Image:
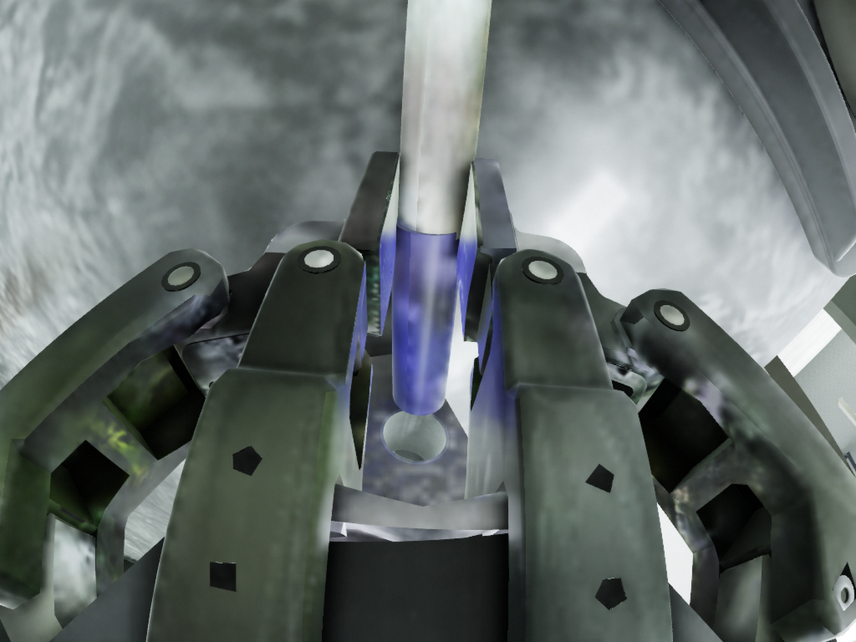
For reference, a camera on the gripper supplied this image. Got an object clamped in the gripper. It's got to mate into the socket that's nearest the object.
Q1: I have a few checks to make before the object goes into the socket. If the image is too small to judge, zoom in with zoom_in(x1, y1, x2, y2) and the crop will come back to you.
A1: zoom_in(330, 190, 610, 470)
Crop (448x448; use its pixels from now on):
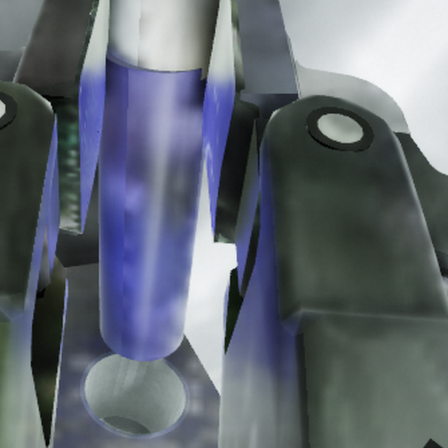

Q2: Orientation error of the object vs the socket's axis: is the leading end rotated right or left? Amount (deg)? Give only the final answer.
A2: 9 deg right
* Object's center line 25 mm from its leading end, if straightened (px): (166, 239)
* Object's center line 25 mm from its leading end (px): (144, 240)
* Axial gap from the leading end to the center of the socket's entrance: 7.3 mm
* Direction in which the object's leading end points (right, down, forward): [-0.03, 0.78, 0.62]
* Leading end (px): (142, 329)
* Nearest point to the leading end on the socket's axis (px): (141, 370)
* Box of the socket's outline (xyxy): [85, 352, 185, 434]

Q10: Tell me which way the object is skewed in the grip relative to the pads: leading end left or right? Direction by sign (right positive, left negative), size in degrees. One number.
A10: 3
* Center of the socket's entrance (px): (135, 391)

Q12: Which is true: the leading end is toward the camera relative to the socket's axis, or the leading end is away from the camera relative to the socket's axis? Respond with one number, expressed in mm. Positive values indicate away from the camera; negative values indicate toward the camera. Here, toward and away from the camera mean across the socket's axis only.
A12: 10.8
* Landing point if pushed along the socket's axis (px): (136, 351)
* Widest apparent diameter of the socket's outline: 102 px
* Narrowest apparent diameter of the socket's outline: 80 px

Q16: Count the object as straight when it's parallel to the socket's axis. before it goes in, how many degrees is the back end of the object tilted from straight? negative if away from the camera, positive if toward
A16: +3°

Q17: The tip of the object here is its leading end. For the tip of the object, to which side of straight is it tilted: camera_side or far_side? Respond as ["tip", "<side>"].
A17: ["tip", "far_side"]
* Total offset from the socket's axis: 11.1 mm
